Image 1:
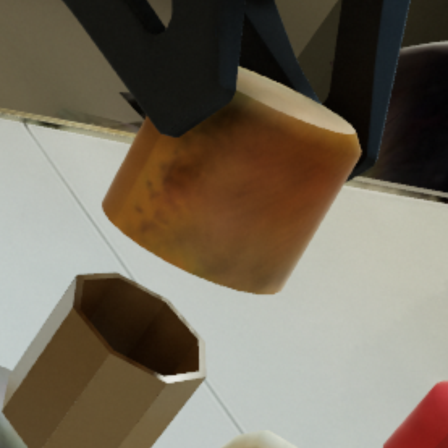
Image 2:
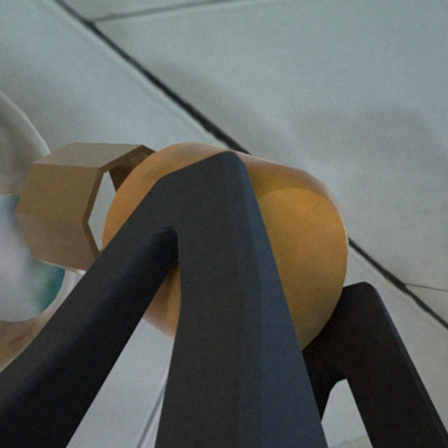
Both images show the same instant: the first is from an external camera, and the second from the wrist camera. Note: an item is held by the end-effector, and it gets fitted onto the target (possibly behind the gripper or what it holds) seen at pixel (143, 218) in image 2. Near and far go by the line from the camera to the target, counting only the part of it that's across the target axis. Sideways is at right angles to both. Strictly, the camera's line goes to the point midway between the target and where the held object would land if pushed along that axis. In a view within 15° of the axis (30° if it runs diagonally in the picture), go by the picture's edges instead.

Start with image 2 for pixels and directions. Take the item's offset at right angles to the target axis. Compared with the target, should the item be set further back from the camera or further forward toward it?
Further back
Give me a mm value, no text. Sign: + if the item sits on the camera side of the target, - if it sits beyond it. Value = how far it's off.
3.1
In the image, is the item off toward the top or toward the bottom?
Bottom
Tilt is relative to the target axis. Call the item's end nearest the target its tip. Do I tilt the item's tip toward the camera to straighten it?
Yes.
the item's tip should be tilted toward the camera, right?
yes
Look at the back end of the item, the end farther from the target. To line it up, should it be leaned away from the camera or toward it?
Away
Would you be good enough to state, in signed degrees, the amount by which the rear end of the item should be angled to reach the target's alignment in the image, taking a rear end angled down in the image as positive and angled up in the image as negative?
-10.9°
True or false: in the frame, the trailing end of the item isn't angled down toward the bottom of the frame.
False
